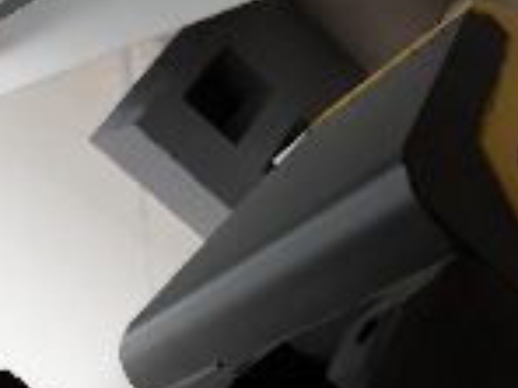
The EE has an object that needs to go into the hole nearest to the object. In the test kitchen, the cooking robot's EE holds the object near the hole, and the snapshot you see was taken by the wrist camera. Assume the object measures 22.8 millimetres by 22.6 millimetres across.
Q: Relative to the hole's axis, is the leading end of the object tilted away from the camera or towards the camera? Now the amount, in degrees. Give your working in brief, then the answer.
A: If it were straight, the object would be seen about 31° from end-on
It's seen about 11° from end-on
Its back end leans 31 - 11 = 20° towards the camera, so its leading end points away from the camera
Final answer: Away, 20°
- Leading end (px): (318,164)
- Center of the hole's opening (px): (307,165)
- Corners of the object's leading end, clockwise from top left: (272,161), (321,117), (362,167), (314,211)
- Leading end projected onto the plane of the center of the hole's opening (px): (306,166)
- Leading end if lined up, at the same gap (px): (319,163)
